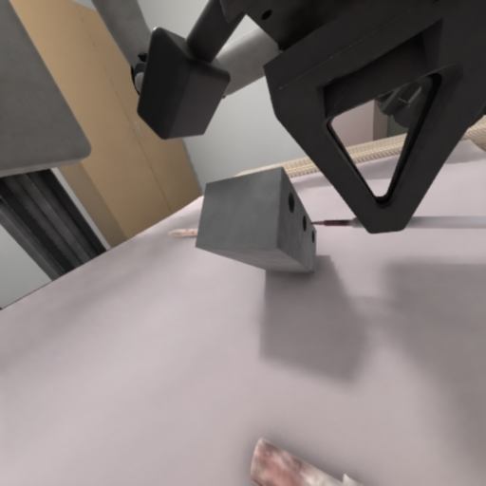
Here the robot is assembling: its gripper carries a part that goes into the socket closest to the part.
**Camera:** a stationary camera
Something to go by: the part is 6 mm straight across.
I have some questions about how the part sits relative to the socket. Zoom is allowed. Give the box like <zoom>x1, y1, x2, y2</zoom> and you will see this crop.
<zoom>270, 170, 370, 270</zoom>
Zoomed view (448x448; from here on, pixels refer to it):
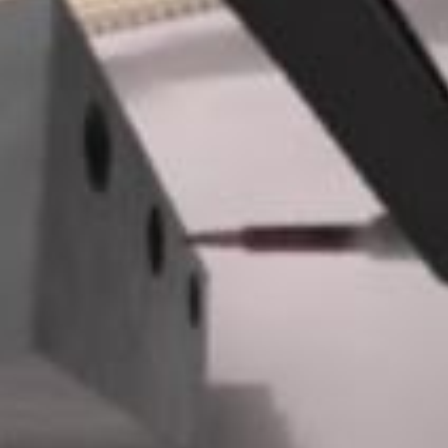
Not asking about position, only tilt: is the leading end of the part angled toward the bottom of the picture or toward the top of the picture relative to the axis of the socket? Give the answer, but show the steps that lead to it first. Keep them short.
Leading end at [180, 239]
20 mm back along its center line: [347, 238]
If it were straight, that would be at [347, 228]
The difference has a component of 9.5 px toward the bottom of the picture
At about 8.04 px/mm, that's 9.5 / 8.04 = 1.2 mm
Its tail end leans asin(1.2 / 20) = 3° that way, so its leading end points toward the top of the picture
Final answer: Up
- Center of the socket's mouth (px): [156, 240]
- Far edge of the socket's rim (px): [164, 240]
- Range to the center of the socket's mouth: 12.5 cm
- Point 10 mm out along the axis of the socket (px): [231, 235]
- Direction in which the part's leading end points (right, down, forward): [-0.87, -0.05, 0.49]
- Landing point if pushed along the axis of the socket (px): [152, 240]
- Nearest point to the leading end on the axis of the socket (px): [184, 238]
